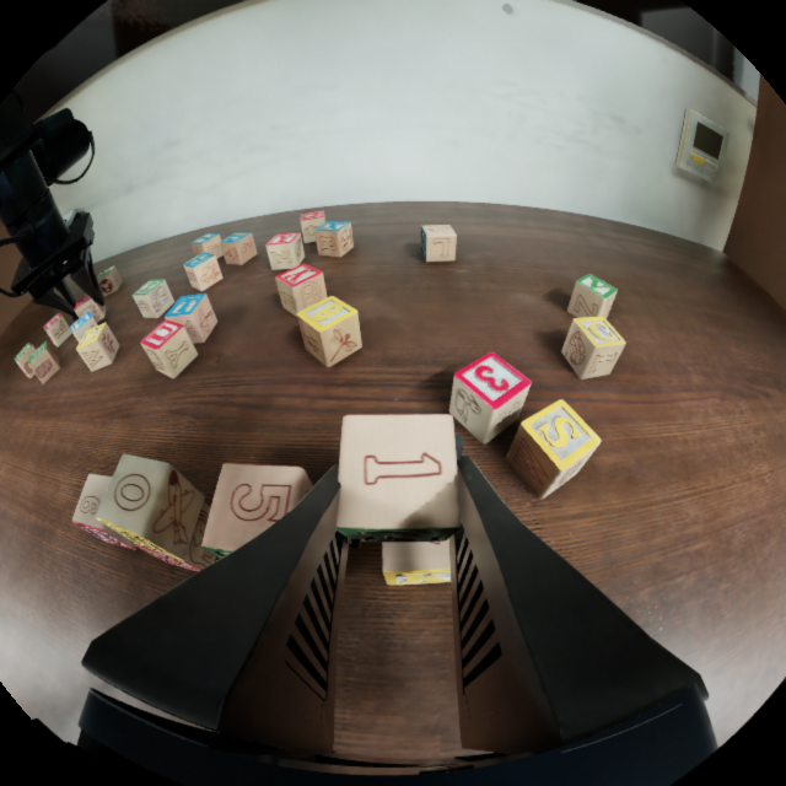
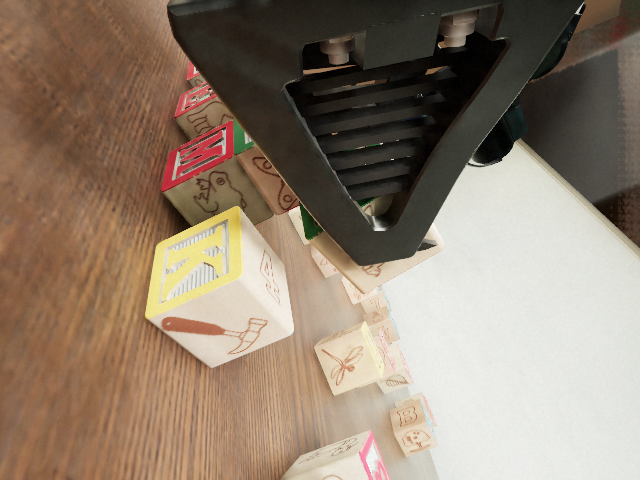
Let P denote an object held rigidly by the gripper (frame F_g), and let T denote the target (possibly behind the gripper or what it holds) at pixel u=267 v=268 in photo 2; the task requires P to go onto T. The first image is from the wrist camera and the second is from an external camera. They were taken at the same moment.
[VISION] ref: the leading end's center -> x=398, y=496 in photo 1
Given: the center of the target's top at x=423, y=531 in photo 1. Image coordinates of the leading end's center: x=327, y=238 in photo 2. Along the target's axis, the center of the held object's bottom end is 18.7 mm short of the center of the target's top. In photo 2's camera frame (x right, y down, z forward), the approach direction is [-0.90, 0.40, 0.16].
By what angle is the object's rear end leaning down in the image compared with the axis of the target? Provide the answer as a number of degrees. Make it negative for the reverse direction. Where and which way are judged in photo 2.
-8

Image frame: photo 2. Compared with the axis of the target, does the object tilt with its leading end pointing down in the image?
yes

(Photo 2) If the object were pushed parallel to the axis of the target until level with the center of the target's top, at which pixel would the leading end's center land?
x=274, y=262

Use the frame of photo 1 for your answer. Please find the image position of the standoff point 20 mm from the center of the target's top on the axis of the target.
x=426, y=512

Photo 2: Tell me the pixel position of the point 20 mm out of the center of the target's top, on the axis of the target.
x=328, y=241

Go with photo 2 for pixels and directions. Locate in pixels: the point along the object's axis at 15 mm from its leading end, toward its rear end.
x=367, y=213

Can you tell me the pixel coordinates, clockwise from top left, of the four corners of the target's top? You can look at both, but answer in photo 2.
x=239, y=203, x=284, y=263, x=295, y=334, x=243, y=274

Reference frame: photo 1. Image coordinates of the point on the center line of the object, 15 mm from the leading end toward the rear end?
x=398, y=484

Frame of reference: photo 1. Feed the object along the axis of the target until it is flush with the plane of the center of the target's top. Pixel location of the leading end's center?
x=400, y=516

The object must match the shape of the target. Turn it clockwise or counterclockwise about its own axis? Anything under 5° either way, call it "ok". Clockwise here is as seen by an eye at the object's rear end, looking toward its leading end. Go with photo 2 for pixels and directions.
ok

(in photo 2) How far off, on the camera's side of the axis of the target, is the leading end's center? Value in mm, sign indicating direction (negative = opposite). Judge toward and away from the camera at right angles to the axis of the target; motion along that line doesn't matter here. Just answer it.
-10.5

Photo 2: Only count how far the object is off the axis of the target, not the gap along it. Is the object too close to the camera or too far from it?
Too far

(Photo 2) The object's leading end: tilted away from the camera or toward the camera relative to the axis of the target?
away

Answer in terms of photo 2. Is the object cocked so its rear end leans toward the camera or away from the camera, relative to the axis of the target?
toward

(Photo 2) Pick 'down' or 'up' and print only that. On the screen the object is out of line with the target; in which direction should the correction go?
down

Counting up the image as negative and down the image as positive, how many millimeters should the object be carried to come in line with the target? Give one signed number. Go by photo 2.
+0.8 mm

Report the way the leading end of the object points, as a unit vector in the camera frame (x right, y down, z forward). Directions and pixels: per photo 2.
[-0.81, 0.51, 0.28]

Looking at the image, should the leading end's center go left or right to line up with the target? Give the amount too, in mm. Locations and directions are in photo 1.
right, 8.7 mm
